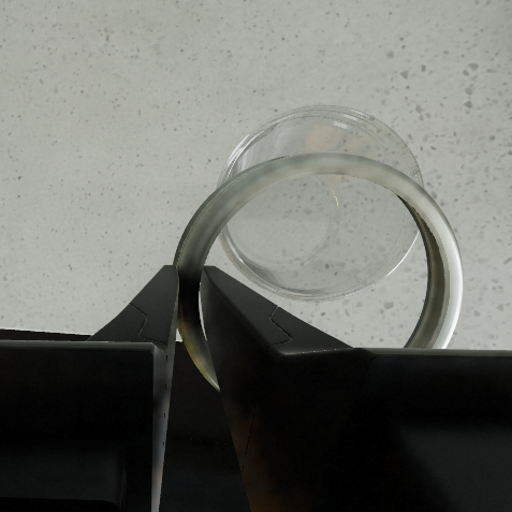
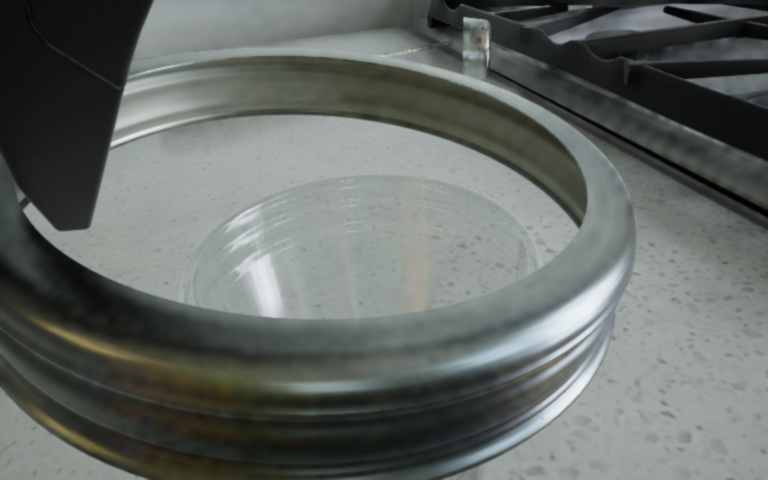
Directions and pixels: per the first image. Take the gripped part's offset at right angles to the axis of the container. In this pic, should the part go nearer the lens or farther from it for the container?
Farther

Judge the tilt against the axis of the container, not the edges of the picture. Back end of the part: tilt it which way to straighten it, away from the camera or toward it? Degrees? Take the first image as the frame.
Toward the camera, 7.2°

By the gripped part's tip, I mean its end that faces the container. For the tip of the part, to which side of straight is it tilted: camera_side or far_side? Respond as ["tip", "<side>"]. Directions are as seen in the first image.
["tip", "camera_side"]

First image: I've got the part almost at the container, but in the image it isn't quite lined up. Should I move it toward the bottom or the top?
top

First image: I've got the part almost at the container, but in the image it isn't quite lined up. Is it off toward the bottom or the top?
bottom

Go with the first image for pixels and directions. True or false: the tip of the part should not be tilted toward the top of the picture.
True
